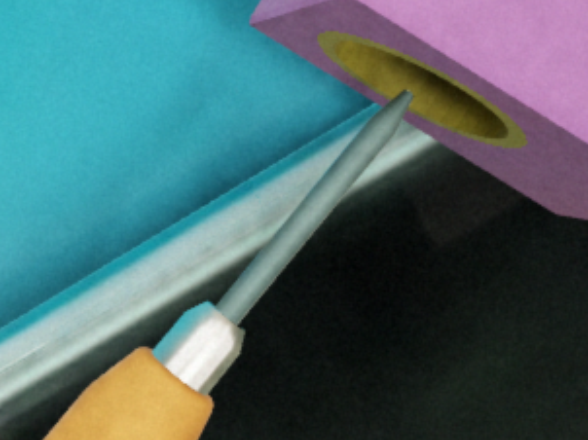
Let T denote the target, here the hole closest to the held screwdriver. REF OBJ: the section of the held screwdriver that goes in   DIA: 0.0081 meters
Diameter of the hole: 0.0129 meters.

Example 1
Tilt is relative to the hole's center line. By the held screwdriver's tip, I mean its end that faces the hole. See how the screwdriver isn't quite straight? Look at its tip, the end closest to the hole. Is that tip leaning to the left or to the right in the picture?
Right
